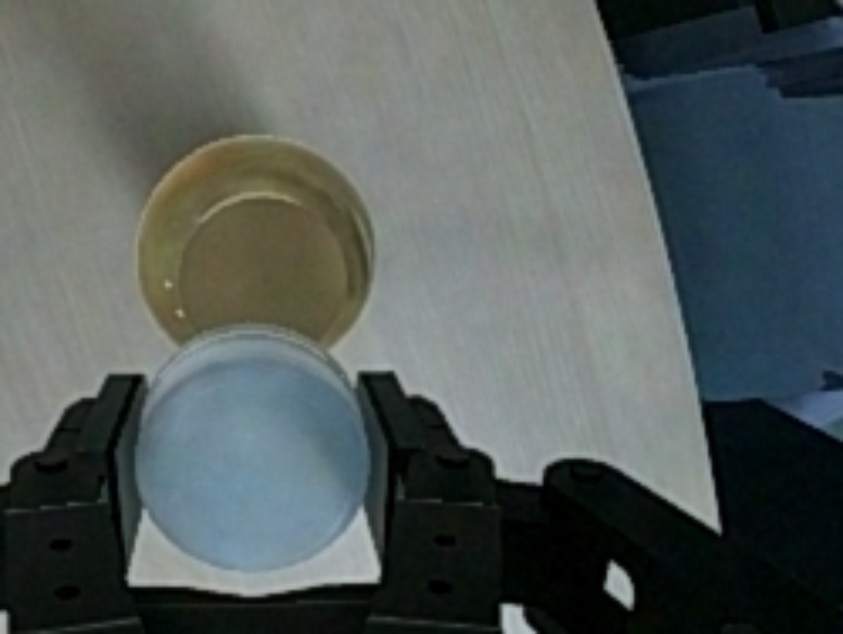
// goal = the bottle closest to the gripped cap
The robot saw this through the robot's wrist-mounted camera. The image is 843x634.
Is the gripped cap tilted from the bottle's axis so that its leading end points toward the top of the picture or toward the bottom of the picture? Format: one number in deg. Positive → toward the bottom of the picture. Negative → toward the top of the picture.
-4.6

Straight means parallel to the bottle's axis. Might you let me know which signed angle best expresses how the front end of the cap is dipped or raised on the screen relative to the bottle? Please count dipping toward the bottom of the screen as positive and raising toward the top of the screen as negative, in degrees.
-4.6°

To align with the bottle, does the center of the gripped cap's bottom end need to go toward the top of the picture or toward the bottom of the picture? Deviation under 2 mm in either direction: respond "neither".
Up

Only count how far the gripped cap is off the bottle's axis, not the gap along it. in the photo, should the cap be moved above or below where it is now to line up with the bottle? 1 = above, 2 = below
1

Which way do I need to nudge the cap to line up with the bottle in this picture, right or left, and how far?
Right, 3.4 mm

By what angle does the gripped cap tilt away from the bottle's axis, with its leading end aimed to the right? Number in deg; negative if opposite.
1.1

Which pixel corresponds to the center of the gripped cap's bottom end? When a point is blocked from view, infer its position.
(251, 428)

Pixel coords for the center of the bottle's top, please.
(262, 281)

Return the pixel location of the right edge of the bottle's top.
(347, 279)

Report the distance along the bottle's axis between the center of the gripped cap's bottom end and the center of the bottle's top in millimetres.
Hard to tell from nearly end-on: about 15 to 34 mm. A side view would help.

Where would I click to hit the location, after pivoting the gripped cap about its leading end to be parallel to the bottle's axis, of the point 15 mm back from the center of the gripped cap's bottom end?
(253, 456)

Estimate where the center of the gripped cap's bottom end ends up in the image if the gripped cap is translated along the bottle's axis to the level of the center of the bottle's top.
(248, 394)
